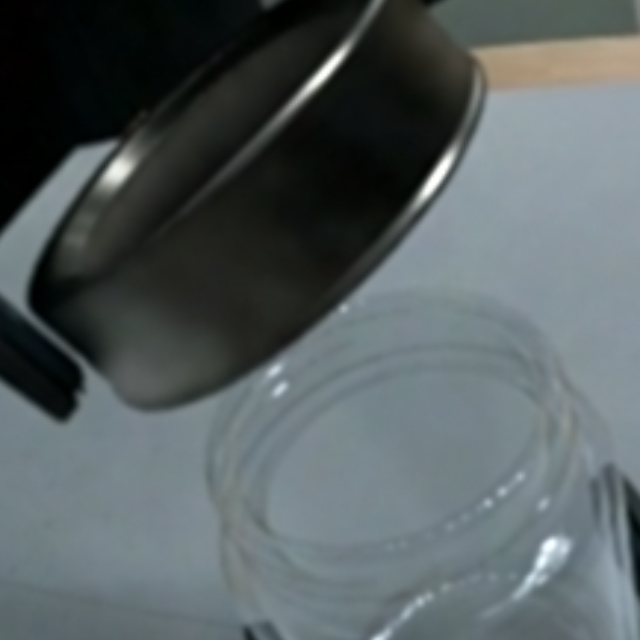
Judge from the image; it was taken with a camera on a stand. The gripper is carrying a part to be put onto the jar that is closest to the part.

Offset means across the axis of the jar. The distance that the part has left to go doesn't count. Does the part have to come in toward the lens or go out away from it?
in

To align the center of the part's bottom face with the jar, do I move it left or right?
Right

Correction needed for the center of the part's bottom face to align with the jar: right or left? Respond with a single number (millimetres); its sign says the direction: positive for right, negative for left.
+1.9

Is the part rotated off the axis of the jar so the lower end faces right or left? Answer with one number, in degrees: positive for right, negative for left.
+20.6

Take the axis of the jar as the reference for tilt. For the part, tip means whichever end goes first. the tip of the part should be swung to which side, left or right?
left

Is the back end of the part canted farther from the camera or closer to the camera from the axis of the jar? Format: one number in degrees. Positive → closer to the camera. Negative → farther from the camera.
-8.0
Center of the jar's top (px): (375, 404)
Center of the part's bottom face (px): (284, 214)
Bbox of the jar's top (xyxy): [204, 284, 564, 562]
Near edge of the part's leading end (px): (314, 332)
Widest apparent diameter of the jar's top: 373 px
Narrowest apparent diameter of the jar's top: 256 px
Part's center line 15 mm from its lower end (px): (215, 146)
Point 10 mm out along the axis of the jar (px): (357, 360)
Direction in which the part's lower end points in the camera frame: [0.61, 0.56, 0.56]
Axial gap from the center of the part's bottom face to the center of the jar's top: 31.8 mm
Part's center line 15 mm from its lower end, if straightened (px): (249, 130)
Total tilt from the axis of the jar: 22.0°
